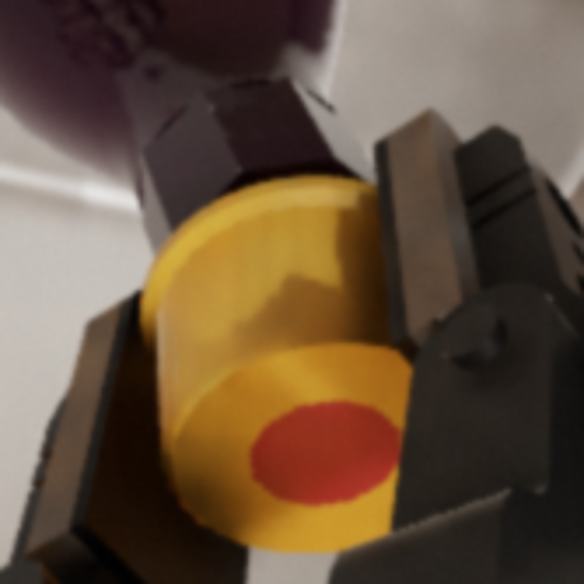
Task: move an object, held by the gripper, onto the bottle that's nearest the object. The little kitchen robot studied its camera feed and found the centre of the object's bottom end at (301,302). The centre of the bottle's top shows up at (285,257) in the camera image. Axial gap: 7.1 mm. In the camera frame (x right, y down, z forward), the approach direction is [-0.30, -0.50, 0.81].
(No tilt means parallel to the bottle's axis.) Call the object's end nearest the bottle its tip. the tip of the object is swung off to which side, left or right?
right
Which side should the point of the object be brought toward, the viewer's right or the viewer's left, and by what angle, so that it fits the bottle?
The viewer's left, 11°
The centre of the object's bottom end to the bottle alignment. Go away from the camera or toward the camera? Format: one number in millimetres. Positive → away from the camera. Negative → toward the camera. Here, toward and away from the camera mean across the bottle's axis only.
0
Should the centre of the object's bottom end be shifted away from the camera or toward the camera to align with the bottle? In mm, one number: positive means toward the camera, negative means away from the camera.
0
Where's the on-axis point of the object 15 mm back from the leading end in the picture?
(319,413)
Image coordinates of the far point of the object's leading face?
(348,404)
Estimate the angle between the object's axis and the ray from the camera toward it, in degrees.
44°
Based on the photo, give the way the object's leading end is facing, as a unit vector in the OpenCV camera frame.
[-0.10, -0.55, 0.83]
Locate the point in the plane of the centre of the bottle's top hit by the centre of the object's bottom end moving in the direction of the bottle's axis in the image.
(281,259)
